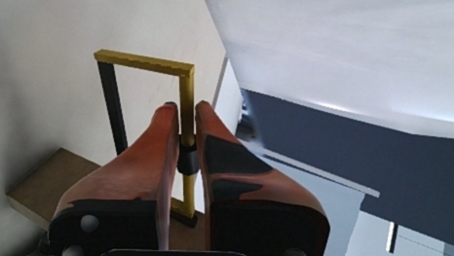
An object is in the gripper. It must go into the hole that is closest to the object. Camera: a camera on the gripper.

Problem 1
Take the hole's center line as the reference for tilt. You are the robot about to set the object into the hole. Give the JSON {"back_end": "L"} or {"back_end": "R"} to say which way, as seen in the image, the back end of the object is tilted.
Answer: {"back_end": "L"}
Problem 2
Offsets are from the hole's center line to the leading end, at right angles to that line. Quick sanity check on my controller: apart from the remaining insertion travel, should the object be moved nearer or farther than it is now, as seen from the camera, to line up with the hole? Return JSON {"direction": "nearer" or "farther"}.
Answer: {"direction": "nearer"}
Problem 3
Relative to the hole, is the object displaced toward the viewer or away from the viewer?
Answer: Away from the viewer
